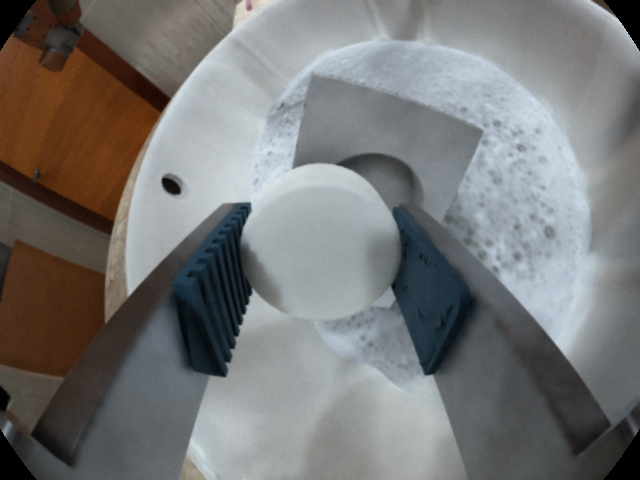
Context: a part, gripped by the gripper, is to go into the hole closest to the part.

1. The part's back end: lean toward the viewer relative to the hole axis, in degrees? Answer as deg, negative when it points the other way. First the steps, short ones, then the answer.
Leading end at (320, 228)
20 mm back along its center line: (320, 260)
If it were straight, that would be at (320, 275)
The difference has a component of 12.8 px toward the viewer
At about 2.96 px/mm, that's 12.8 / 2.96 = 4.3 mm
Its back end leans asin(4.3 / 20) = 12° that way, so its leading end points away from the viewer
So: 12
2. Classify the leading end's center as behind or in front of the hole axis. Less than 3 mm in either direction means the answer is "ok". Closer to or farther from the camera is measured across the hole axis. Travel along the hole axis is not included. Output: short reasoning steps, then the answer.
Leading end at (320, 228), hole at (369, 207)
Gap along the axis ≈ 15.0 mm
Pushed straight in, it lands at (321, 204)
Its miss has a component of 10.1 px toward the viewer
Scale that way ≈ 2.38 px/mm
Offset = 10.1 / 2.38 = 4.2 mm
So: in front
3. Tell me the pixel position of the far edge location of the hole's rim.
(373, 250)
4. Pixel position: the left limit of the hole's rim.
(313, 215)
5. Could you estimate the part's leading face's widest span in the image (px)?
130 px
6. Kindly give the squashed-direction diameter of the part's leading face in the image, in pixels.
119 px
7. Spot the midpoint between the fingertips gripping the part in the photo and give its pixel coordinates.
(320, 240)
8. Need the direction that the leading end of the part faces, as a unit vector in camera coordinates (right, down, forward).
[0.00, -0.43, 0.90]
